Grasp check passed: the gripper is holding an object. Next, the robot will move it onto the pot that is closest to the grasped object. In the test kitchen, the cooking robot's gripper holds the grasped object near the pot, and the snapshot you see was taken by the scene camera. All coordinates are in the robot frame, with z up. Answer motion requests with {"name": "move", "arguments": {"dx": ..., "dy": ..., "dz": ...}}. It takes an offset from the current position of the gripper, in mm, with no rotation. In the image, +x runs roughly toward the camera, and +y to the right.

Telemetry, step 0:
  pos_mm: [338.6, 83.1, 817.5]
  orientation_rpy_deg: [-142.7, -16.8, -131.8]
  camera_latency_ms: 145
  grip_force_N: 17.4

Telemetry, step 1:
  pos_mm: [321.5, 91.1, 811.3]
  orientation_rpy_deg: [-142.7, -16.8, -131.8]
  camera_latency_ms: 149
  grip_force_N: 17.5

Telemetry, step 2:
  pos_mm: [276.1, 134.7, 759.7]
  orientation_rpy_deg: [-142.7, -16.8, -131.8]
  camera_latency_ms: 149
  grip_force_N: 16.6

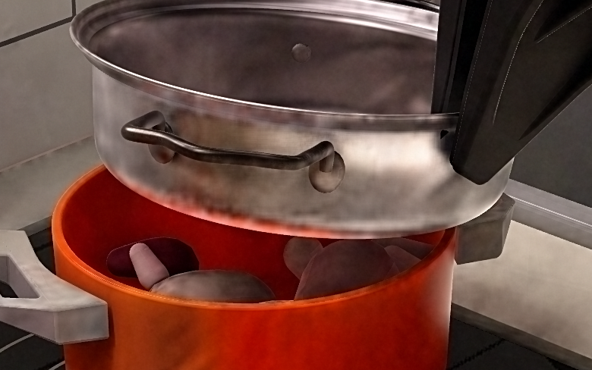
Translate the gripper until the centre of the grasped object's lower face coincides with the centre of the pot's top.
{"name": "move", "arguments": {"dx": -0.1, "dy": -9.0, "dz": -7.9}}
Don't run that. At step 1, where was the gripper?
[321.5, 91.1, 811.3]
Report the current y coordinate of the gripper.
134.7 mm
